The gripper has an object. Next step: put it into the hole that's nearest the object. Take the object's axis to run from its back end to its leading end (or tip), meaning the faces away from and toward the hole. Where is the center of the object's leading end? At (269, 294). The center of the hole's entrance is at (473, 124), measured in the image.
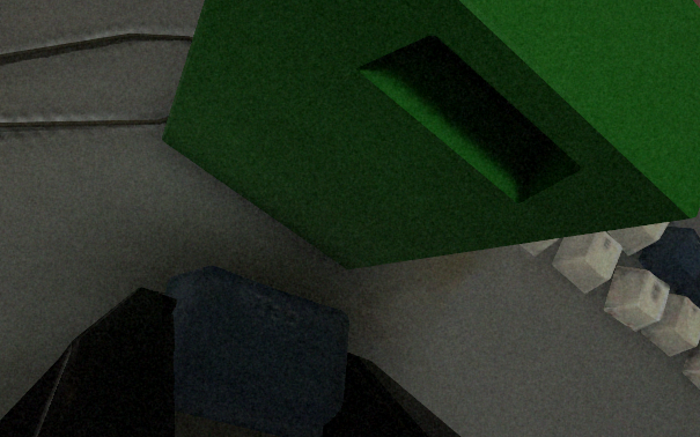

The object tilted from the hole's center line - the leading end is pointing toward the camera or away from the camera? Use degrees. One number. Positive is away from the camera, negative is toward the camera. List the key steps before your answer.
If it were straight, the object would be seen about 79° from end-on
It's seen about 66° from end-on
Its back end leans 79 - 66 = 13° toward the camera, so its leading end points away from the camera
Answer: 13
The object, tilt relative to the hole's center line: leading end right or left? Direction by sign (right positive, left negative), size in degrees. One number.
-19
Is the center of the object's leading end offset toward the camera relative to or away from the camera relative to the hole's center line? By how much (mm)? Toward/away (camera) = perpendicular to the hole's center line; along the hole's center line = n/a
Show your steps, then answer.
Leading end at (269, 294), hole at (473, 124)
Gap along the axis ≈ 28.8 mm
Pushed straight in, it lands at (358, 141)
Its miss has a component of 65.3 px away from the camera
Scale that way ≈ 4.27 px/mm
Offset = 65.3 / 4.27 = 15.3 mm
Answer: 15.3 mm away
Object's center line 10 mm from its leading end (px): (257, 360)
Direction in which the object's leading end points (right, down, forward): [0.16, -0.87, 0.47]
